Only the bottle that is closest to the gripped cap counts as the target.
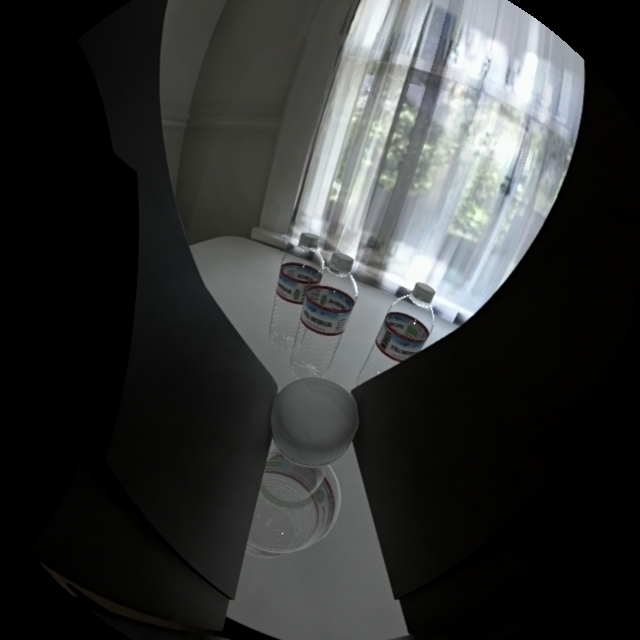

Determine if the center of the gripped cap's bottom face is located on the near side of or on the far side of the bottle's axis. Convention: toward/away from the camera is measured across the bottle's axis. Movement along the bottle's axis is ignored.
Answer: far side
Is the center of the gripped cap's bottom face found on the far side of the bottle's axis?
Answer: yes
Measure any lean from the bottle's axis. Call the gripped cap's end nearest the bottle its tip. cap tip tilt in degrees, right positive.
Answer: 6
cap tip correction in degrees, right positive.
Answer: -6
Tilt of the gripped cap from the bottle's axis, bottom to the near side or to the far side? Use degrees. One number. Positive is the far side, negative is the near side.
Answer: +9
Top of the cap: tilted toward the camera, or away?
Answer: Toward
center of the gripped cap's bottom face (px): (312, 430)
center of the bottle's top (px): (290, 476)
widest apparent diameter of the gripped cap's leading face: 80 px
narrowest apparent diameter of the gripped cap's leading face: 70 px
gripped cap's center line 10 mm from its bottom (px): (314, 417)
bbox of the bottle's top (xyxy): [255, 446, 323, 507]
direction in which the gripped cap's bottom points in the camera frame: [-0.10, 0.76, 0.64]
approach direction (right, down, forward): [-0.25, 0.81, 0.53]
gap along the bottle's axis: 29.9 mm
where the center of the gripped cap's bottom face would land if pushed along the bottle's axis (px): (296, 462)
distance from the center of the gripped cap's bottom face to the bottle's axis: 7.4 mm
